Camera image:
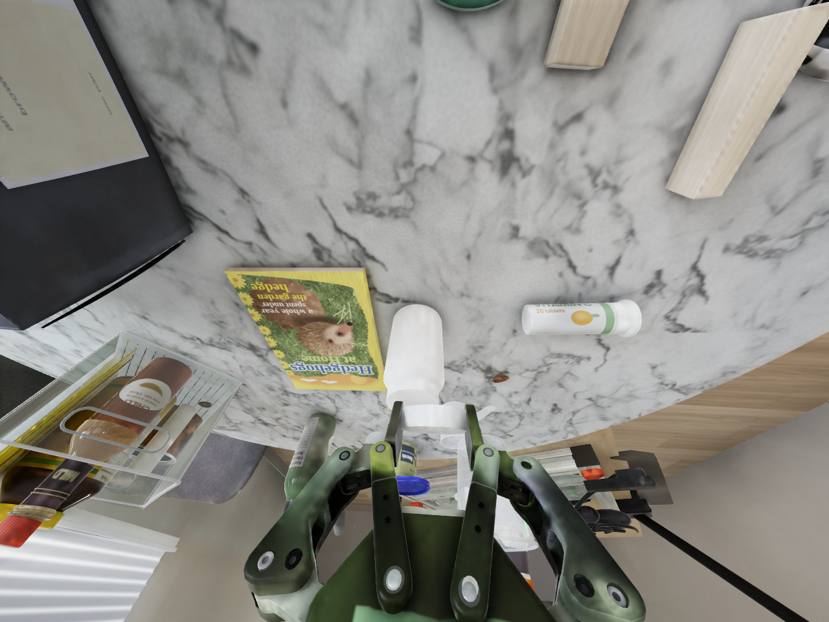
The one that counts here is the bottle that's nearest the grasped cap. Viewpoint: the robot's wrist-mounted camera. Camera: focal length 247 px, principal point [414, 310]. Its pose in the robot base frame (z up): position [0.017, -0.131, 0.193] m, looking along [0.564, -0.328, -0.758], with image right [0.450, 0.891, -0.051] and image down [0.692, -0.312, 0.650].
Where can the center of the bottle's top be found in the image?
[412, 403]
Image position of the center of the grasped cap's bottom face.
[434, 411]
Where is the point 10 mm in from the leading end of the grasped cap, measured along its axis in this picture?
[434, 426]
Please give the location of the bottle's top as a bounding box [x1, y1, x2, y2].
[385, 389, 438, 416]
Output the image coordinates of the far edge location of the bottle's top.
[412, 416]
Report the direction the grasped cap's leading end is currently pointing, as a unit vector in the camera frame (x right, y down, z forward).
[0.05, -0.85, 0.52]
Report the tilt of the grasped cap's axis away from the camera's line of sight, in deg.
81°
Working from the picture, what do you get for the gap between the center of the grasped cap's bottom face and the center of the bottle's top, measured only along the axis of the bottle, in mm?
9.5 mm
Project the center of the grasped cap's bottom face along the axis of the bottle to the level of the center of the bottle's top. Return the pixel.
[434, 398]
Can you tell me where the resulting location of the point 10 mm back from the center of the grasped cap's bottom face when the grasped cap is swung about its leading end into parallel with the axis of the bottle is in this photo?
[434, 424]
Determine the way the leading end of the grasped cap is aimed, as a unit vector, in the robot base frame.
[-0.28, 0.14, -0.95]
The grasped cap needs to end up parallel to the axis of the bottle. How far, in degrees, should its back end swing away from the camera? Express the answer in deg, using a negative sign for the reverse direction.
-18
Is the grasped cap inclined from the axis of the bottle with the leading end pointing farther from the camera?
no
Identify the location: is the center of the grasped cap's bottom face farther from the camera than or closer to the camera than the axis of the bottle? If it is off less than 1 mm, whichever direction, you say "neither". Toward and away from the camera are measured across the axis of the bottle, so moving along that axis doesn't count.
closer
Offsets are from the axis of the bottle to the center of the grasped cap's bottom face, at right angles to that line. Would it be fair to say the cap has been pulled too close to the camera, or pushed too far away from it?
pulled
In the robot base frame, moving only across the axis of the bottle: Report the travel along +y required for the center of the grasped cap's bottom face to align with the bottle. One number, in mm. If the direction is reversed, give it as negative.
-18.7
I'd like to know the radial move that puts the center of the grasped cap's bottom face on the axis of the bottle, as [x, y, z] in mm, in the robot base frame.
[0.4, -18.7, 0.0]
